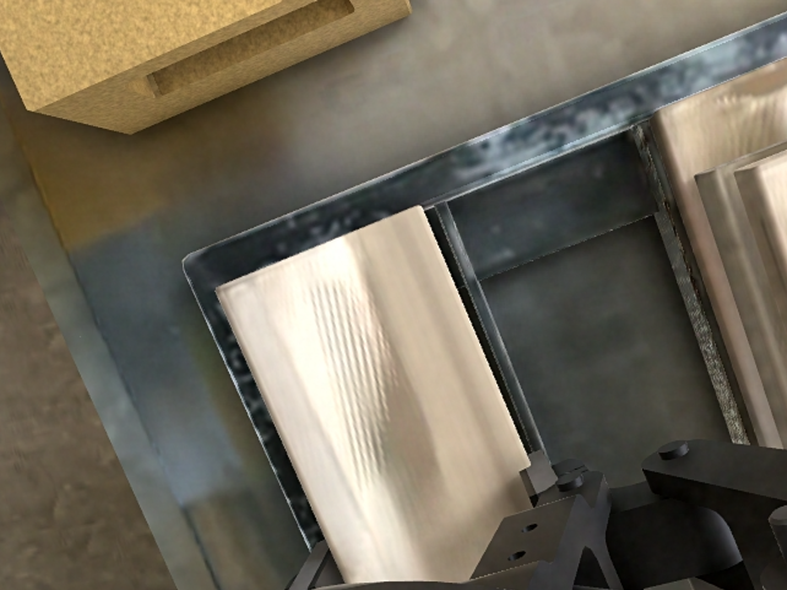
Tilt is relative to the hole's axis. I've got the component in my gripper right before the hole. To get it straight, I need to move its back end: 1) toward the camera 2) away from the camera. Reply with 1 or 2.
2
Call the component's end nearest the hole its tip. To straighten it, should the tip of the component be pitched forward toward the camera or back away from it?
The tip should be pitched forward toward the camera.
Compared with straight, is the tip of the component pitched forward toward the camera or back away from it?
The tip is pitched back away from the camera.
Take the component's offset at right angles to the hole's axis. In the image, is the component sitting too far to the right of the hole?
No
